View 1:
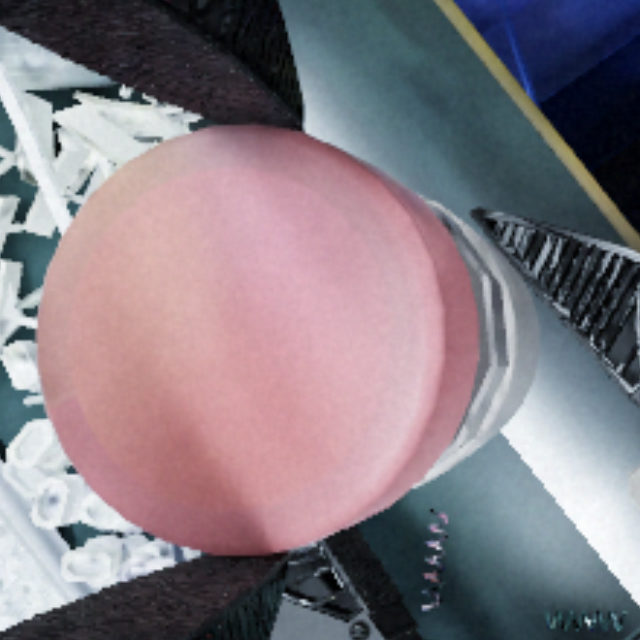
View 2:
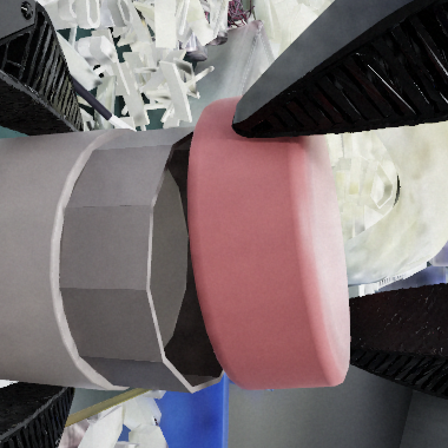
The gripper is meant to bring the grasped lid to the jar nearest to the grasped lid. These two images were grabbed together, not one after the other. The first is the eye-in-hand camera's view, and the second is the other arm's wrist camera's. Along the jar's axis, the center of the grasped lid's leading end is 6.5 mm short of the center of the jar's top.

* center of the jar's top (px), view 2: (211, 255)
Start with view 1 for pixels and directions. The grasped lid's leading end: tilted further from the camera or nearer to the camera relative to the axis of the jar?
nearer
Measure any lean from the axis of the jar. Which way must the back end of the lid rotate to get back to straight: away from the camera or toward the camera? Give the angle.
Toward the camera, 8°
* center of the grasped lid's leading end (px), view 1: (295, 339)
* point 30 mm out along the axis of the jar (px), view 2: (316, 257)
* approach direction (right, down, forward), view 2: [-0.94, 0.03, 0.35]
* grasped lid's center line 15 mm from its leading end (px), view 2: (288, 235)
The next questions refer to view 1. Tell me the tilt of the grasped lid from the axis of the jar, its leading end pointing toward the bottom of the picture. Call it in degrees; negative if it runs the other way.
-1
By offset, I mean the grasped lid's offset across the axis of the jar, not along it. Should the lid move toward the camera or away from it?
toward
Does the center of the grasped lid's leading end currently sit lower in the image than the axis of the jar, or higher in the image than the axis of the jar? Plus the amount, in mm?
0.5 mm lower
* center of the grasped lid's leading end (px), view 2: (236, 241)
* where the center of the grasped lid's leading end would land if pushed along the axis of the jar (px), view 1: (305, 340)
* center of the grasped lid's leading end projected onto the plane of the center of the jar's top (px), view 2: (215, 241)
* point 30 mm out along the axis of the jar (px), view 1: (282, 336)
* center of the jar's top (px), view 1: (329, 338)
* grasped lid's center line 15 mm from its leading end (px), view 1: (259, 339)
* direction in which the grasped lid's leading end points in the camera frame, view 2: [-0.96, 0.14, 0.25]
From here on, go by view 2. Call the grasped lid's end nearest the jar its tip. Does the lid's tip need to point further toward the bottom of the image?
No
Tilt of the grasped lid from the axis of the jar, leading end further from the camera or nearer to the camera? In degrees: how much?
5 deg nearer
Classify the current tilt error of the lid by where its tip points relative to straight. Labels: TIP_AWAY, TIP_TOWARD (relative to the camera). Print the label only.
TIP_TOWARD
